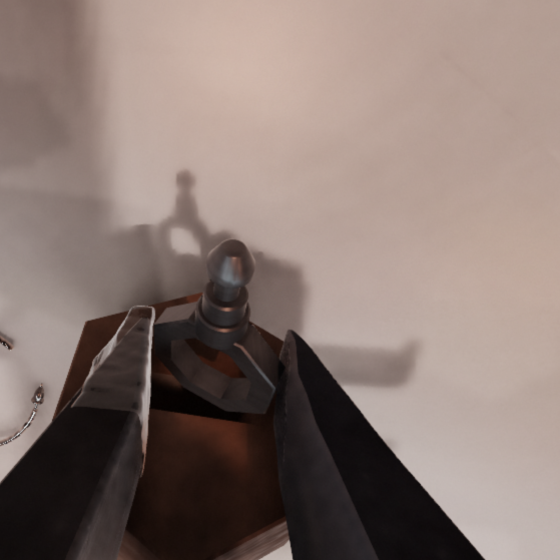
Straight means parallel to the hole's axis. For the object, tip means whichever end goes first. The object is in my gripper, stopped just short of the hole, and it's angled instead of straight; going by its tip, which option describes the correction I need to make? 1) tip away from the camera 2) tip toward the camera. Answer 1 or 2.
2

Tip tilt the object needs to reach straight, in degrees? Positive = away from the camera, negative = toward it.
-7°

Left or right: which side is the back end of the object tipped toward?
Left

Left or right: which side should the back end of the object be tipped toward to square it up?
Right

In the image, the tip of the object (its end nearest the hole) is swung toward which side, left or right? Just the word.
right

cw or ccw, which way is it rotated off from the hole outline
cw

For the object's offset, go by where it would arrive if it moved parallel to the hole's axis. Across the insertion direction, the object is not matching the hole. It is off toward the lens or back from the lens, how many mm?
Toward the lens, 2.3 mm.

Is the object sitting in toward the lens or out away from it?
in

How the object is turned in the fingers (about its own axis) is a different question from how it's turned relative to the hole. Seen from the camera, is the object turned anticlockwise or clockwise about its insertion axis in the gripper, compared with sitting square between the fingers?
Clockwise

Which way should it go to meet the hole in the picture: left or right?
Left

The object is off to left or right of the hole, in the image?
Right

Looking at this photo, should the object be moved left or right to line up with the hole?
It should be moved left.
